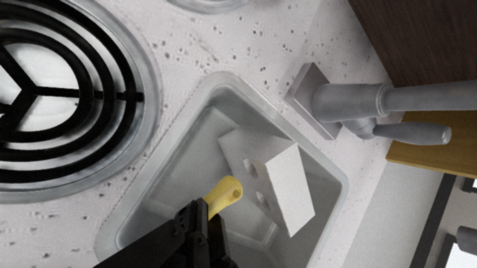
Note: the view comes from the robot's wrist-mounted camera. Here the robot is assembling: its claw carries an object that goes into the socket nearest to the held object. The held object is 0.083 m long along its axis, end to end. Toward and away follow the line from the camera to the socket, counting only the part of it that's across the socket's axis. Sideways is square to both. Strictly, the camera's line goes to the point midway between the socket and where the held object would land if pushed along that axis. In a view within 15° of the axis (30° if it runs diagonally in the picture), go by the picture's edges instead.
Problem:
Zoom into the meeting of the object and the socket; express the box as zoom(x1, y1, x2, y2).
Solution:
zoom(190, 110, 310, 230)
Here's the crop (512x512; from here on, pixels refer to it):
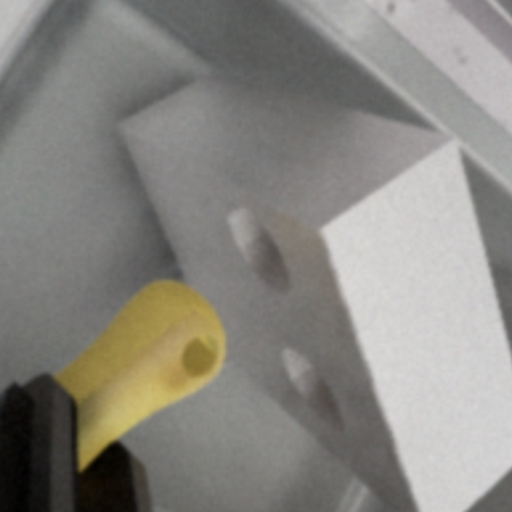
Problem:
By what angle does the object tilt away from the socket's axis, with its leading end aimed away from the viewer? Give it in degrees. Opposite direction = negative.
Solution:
-4.8
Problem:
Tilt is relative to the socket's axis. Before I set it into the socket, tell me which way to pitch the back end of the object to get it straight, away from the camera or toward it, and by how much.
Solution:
Toward the camera by 4.8°
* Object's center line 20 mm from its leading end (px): [131, 369]
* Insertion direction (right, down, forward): [0.81, -0.46, 0.36]
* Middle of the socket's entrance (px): [257, 248]
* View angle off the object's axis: 81.6°
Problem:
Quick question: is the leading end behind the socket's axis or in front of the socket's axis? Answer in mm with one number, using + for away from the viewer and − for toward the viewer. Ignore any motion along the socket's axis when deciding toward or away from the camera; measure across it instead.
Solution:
-12.7
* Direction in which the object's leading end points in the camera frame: [0.77, -0.56, 0.30]
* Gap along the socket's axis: 19.6 mm
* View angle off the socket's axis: 71.6°
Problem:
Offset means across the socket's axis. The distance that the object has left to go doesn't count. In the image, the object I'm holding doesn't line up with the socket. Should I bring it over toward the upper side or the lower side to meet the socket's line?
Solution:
upper
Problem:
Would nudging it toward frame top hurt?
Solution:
No
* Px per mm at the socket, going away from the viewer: 1.4
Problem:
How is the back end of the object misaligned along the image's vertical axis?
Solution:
Tilted down
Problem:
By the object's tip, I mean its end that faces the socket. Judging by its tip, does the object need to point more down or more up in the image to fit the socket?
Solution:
down
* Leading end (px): [209, 305]
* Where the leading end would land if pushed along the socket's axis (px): [283, 254]
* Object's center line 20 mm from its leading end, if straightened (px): [126, 361]
